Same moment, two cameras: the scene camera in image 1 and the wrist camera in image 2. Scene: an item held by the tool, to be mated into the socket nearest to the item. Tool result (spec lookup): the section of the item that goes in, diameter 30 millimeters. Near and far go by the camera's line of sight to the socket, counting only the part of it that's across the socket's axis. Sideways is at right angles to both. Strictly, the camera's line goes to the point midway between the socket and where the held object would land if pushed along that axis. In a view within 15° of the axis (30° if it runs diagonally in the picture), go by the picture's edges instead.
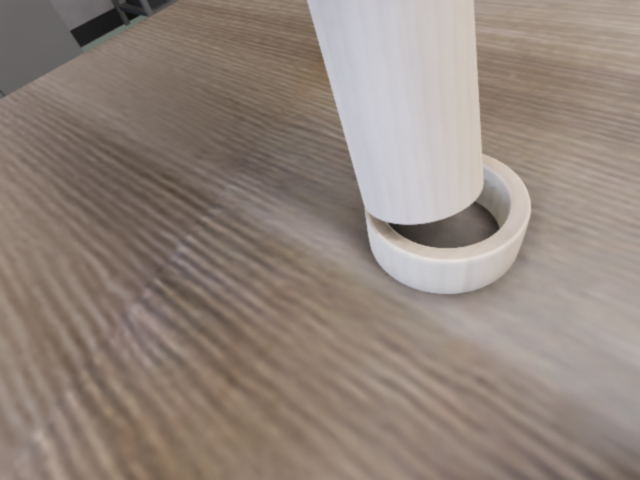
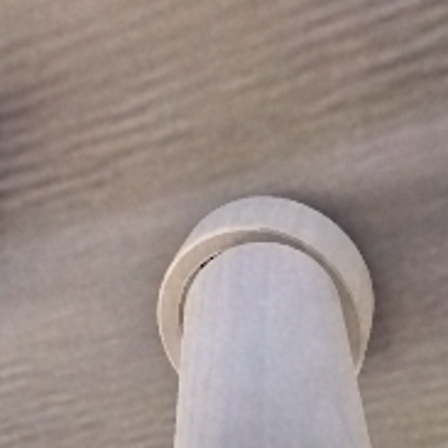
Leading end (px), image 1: (420, 188)
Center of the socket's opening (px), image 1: (443, 197)
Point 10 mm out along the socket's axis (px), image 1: (445, 169)
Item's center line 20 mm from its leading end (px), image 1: (408, 115)
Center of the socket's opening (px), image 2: (257, 328)
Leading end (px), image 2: (262, 315)
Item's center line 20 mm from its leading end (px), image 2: (266, 378)
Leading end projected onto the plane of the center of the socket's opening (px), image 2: (268, 301)
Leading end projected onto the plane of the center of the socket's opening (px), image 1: (420, 202)

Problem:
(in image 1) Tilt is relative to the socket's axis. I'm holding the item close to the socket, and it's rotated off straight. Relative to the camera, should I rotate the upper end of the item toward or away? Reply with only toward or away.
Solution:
toward

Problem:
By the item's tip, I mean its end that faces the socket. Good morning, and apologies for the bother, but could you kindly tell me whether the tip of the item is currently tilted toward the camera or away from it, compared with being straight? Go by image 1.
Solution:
Toward

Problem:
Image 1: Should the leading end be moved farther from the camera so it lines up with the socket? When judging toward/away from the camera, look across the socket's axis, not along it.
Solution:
Yes

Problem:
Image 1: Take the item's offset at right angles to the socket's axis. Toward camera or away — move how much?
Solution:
2.0 mm away from the camera.

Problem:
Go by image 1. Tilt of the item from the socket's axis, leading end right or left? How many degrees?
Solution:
9° right

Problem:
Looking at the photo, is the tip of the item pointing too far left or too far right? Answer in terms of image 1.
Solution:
It's pointing too far right.

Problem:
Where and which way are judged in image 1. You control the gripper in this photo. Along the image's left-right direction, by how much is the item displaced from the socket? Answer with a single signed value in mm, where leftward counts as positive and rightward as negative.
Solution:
+5.9 mm

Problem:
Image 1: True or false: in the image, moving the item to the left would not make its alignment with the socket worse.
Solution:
False

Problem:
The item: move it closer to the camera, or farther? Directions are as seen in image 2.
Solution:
Farther

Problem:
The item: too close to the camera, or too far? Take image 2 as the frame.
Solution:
Too close
